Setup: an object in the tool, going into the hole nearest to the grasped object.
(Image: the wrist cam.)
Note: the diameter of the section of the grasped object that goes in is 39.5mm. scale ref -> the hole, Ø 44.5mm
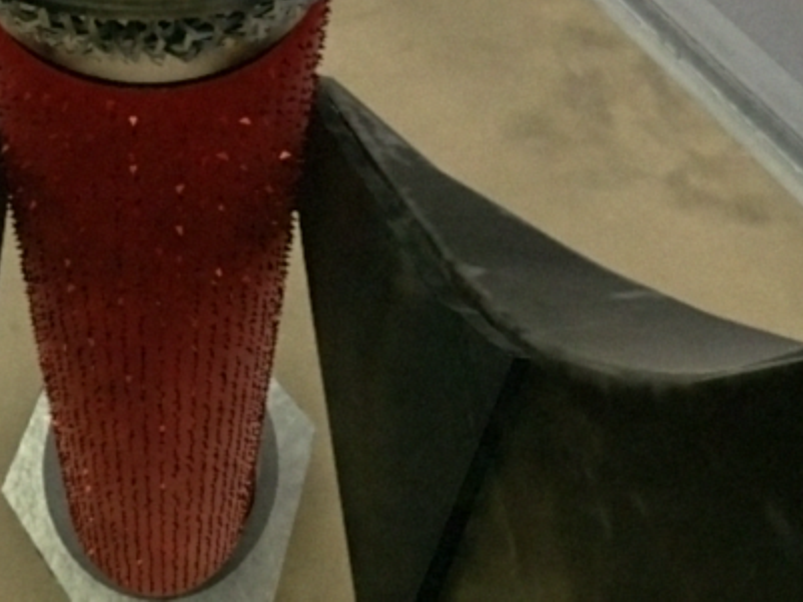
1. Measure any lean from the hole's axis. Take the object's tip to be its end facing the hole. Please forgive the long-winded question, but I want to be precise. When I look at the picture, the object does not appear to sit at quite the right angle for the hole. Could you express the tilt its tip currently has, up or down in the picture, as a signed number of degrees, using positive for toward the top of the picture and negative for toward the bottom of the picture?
-6.3°
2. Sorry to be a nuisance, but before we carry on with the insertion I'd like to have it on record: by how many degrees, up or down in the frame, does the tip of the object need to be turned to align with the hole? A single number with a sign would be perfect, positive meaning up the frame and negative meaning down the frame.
+6.3°
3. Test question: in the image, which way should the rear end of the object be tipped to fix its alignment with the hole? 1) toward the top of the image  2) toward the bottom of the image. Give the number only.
2
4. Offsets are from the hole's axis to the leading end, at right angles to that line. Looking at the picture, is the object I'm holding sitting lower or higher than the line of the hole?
lower
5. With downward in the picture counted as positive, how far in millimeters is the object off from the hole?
+7.6 mm
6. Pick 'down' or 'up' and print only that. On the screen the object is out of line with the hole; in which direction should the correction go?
up
